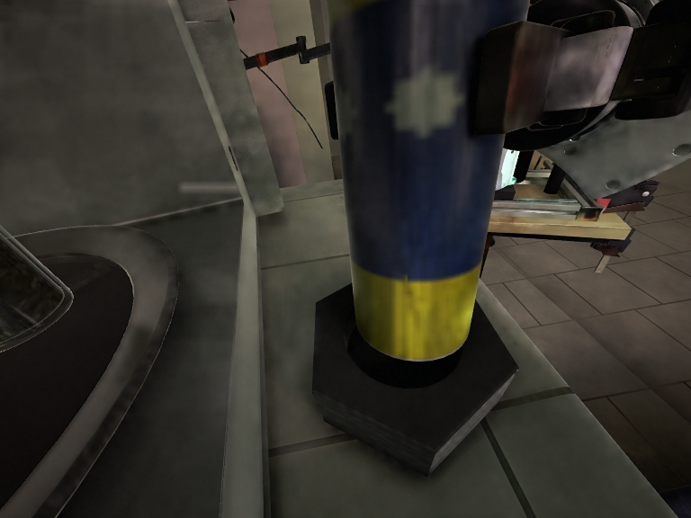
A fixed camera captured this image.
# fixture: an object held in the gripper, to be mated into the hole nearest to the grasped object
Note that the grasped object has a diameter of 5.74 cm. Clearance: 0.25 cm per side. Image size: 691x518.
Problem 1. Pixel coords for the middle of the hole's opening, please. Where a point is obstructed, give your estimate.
[400, 329]
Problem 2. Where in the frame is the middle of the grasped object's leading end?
[409, 317]
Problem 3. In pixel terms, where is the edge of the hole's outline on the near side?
[396, 387]
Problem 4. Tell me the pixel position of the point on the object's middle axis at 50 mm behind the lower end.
[412, 229]
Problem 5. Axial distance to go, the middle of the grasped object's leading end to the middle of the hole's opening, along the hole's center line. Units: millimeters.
6 mm
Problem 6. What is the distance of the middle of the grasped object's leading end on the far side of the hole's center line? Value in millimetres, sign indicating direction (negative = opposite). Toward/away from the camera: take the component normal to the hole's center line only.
3
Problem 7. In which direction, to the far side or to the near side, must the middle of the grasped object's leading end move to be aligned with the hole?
near side
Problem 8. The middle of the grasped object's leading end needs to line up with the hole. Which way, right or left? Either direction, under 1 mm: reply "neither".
left
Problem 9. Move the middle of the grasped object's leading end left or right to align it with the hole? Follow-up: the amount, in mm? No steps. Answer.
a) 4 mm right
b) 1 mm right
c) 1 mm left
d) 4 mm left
d
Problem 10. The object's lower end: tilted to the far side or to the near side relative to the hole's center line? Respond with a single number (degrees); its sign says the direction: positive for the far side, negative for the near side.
-11
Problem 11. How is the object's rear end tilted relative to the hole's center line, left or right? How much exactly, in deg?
left, 2°
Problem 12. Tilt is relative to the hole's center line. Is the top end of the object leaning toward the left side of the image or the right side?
Left side
